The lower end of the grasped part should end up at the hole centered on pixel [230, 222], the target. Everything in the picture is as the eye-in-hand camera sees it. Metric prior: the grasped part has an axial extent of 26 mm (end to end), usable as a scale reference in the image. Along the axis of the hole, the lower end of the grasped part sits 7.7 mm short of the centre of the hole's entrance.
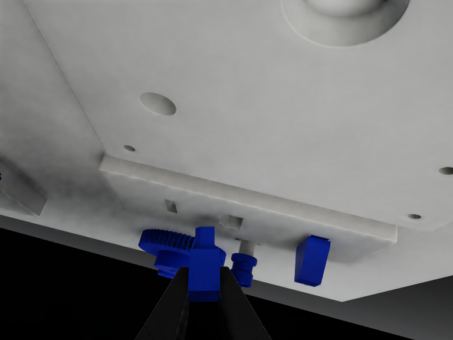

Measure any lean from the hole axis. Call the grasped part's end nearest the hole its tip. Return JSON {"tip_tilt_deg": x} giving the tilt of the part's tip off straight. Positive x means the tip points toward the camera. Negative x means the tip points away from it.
{"tip_tilt_deg": -7}

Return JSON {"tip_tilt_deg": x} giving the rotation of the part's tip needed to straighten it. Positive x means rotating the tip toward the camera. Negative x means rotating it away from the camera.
{"tip_tilt_deg": 7}

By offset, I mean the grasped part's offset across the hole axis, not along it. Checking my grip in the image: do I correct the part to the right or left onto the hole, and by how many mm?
Right, 9.5 mm

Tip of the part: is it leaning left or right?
Left.

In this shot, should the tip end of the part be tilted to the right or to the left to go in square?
It should be tilted to the right.

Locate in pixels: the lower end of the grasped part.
(204, 233)

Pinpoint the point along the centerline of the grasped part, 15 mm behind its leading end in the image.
(204, 268)

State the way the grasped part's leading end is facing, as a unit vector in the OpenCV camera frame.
[-0.02, -0.86, 0.51]

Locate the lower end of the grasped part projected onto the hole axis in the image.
(226, 238)

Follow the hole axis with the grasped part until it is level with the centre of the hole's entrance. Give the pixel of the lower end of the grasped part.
(209, 217)
